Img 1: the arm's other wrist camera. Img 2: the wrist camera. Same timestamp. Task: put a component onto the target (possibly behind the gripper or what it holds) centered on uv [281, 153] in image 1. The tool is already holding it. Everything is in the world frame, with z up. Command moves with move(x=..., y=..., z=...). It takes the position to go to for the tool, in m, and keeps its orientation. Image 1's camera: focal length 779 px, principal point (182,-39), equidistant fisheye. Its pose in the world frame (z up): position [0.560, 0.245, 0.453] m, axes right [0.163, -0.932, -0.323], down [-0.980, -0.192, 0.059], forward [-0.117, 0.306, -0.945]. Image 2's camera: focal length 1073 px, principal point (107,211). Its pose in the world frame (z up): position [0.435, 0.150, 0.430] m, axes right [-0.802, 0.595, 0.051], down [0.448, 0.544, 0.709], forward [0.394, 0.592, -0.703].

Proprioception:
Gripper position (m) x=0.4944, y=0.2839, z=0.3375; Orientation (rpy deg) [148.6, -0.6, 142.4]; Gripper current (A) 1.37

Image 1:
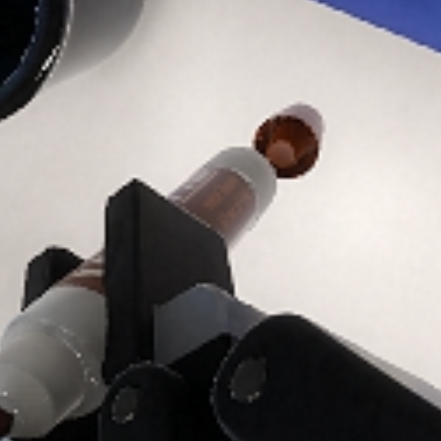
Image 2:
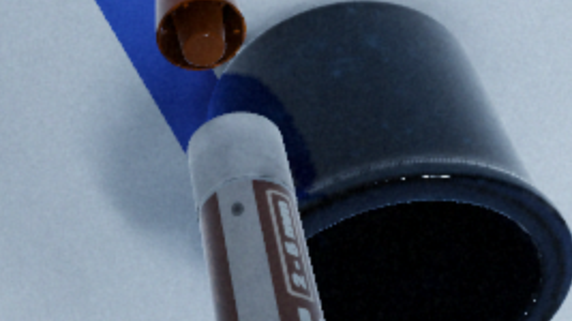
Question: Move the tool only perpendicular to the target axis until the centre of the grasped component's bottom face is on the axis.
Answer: move(x=0.4948, y=0.2794, z=0.3375)
